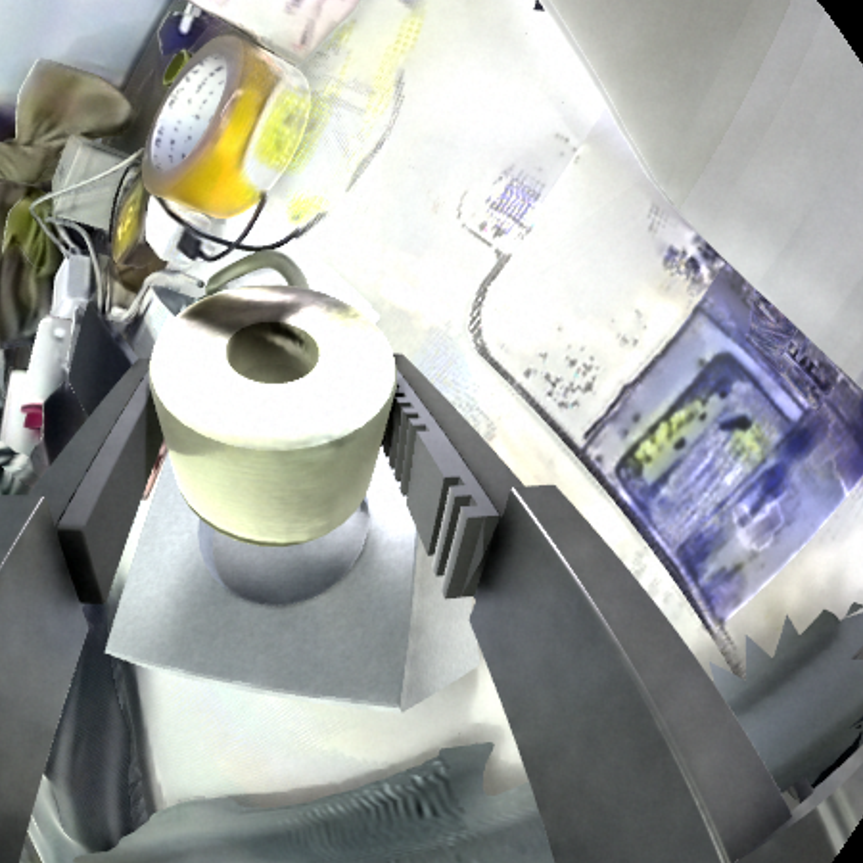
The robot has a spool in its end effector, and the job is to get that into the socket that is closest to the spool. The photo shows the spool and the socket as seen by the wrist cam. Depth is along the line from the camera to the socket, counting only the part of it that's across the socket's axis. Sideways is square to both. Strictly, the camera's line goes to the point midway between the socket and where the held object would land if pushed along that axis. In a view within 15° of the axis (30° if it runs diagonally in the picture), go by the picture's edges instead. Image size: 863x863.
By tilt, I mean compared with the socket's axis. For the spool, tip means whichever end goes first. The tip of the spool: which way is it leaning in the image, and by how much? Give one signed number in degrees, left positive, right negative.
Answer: 15°

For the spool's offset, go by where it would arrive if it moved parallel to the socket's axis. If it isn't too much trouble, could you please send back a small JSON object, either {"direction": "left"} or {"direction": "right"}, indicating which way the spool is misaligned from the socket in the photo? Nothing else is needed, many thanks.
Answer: {"direction": "right"}

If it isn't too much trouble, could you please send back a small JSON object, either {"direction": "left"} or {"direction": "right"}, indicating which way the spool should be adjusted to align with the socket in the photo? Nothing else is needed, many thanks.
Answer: {"direction": "left"}

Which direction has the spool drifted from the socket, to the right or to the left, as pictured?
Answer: It has drifted to the right.
